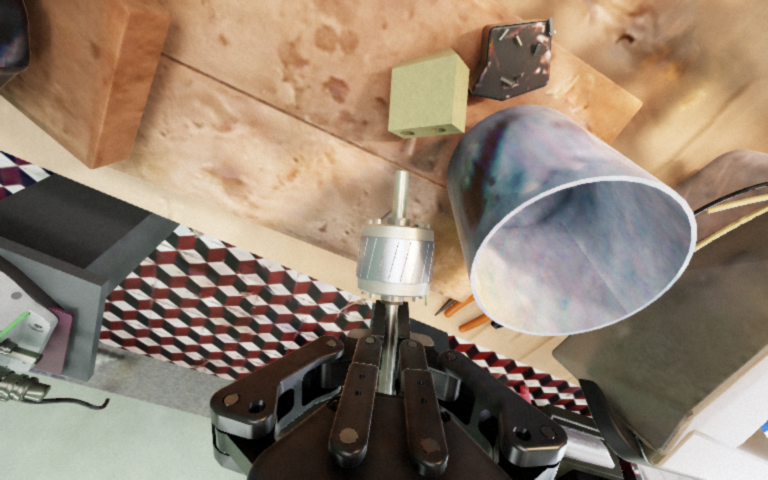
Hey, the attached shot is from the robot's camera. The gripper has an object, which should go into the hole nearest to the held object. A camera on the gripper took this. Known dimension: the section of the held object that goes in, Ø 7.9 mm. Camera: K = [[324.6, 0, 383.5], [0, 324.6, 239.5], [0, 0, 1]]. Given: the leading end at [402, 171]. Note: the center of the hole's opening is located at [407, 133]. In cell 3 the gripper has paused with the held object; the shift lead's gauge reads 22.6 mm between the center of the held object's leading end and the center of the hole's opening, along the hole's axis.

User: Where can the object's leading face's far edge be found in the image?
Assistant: [402, 172]

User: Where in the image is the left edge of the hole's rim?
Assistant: [399, 132]

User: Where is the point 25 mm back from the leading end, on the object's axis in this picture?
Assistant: [399, 213]

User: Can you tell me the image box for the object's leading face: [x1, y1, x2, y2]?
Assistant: [395, 169, 409, 172]

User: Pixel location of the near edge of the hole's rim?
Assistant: [407, 131]

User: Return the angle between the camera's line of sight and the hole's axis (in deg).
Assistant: 75

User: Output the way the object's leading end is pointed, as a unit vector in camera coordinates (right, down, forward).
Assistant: [0.08, -1.00, 0.01]

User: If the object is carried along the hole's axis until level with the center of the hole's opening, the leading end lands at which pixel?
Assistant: [405, 132]

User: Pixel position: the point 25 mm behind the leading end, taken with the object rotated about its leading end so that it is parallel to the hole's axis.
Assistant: [399, 213]

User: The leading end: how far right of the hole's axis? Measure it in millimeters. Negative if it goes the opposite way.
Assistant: -1

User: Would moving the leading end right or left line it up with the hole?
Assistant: right

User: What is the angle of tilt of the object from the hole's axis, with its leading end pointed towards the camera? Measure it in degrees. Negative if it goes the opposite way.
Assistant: -4

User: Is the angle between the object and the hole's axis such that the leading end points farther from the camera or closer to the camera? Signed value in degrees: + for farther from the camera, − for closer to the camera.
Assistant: 4

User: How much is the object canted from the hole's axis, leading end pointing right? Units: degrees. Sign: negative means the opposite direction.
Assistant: 1

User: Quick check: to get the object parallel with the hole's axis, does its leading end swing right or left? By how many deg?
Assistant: 1° left
